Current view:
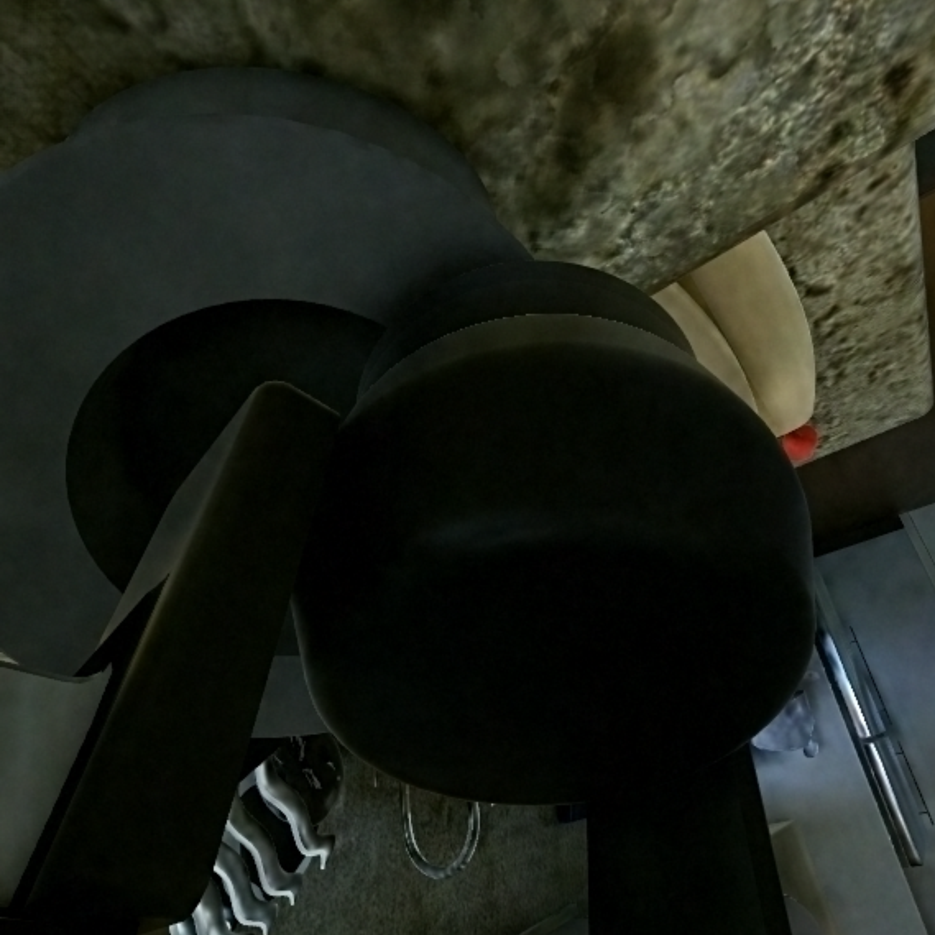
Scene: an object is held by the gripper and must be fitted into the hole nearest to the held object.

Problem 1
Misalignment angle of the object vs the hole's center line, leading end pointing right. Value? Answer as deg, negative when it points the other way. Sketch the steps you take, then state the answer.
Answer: Leading end at (531, 433)
30 mm back along its center line: (551, 598)
If it were straight, that would be at (617, 545)
The difference has a component of 69.5 px left
At about 9.72 px/mm, that's 69.5 / 9.72 = 7.2 mm
Its back end leans asin(7.2 / 30) = 14° that way, so its leading end points right
Answer: 14

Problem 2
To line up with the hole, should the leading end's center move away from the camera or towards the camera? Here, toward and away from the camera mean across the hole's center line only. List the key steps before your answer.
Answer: Leading end at (531, 433), hole at (300, 503)
Gap along the axis ≈ 7.6 mm
Pushed straight in, it lands at (517, 415)
Its miss has a component of 29.3 px towards the camera
Scale that way ≈ 6.23 px/mm
Offset = 29.3 / 6.23 = 4.7 mm
Answer: Away

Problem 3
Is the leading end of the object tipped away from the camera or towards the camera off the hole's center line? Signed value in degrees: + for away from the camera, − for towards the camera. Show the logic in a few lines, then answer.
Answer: Leading end at (531, 433)
30 mm back along its center line: (551, 598)
If it were straight, that would be at (617, 545)
The difference has a component of 40.0 px away from the camera
At about 7.87 px/mm, that's 40.0 / 7.87 = 5.1 mm
Its back end leans asin(5.1 / 30) = 10° that way, so its leading end points towards the camera
Answer: -10

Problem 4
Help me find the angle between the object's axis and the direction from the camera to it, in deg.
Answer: 34°

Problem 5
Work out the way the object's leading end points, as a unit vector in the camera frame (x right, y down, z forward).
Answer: [-0.06, -0.66, 0.75]

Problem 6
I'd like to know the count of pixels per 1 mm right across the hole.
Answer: 7.2

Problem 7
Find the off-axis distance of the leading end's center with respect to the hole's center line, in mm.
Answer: 34.3 mm
